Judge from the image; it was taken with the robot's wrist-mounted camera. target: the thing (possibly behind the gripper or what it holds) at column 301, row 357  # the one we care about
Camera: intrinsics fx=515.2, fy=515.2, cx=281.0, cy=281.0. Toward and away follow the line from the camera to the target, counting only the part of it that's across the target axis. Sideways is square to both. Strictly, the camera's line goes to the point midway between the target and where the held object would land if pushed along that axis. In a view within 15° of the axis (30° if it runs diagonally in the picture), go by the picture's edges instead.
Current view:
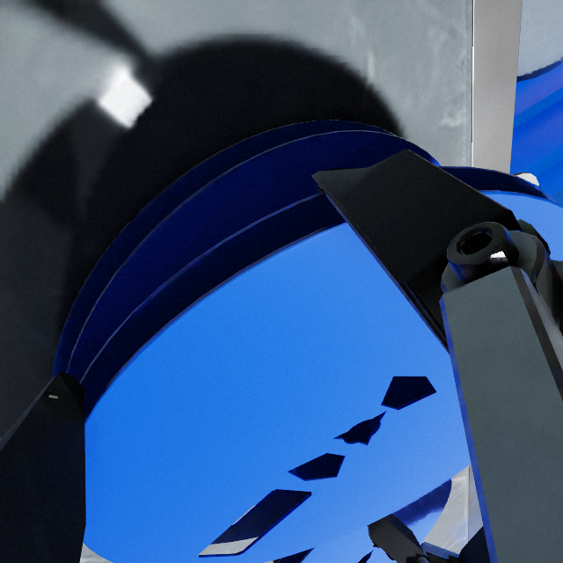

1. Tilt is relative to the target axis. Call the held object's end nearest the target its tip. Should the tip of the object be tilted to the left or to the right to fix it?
The tip should be tilted to the left.
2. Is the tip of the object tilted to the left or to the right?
The tip is tilted to the right.
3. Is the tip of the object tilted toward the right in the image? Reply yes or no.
yes
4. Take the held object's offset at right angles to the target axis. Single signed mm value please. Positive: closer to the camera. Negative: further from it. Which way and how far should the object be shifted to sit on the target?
-8.4
